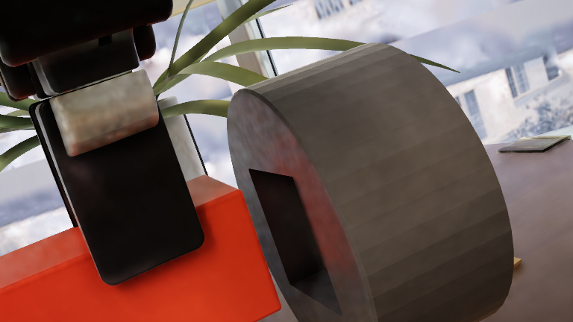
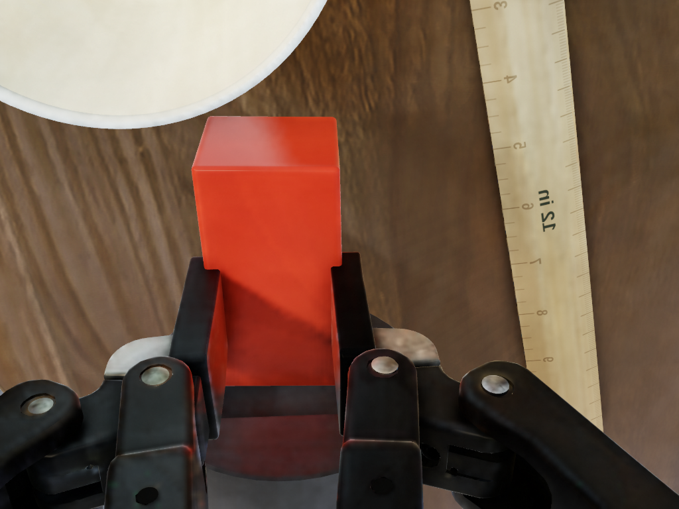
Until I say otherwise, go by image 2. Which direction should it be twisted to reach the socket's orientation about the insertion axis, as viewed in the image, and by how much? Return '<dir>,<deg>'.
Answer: counterclockwise,3
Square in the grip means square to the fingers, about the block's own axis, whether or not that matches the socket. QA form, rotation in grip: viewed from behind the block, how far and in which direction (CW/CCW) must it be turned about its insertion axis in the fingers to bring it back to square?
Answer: 2° CCW
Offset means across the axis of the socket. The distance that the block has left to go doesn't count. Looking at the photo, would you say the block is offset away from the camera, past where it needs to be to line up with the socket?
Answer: No
